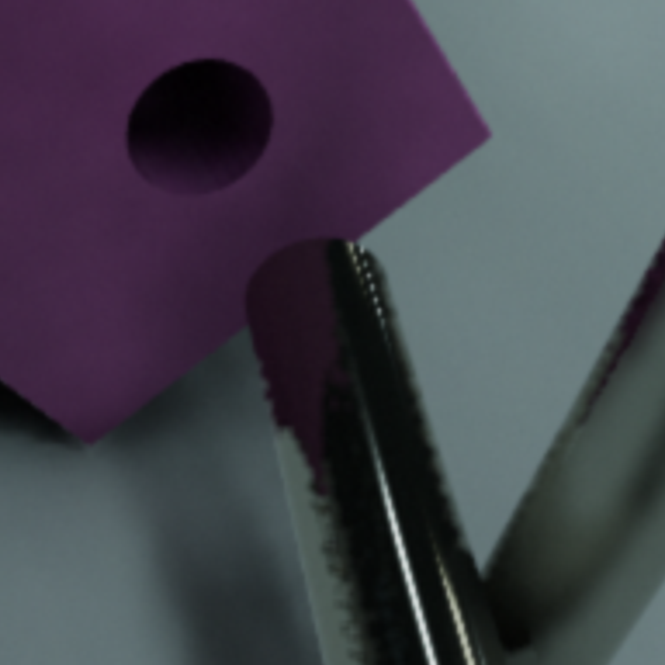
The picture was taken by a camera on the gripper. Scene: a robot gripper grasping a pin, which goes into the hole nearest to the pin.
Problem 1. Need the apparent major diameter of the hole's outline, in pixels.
152 px

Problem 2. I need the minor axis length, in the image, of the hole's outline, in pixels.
129 px

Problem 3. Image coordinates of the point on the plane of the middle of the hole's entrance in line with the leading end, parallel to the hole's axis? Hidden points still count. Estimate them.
[252, 188]

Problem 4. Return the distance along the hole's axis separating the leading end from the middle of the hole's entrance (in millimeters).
14.0 mm

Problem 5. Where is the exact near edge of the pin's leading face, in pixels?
[284, 236]

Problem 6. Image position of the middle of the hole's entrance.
[201, 129]

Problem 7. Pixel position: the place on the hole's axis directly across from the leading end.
[264, 231]

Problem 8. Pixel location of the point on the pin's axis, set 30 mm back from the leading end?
[391, 575]

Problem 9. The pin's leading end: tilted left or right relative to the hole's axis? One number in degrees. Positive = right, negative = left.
12

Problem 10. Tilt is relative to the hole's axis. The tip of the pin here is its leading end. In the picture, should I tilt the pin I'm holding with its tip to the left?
Yes

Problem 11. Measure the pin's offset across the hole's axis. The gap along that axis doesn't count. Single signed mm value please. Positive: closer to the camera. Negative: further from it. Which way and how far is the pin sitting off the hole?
-7.7

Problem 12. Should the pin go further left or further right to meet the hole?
left

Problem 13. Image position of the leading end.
[315, 287]
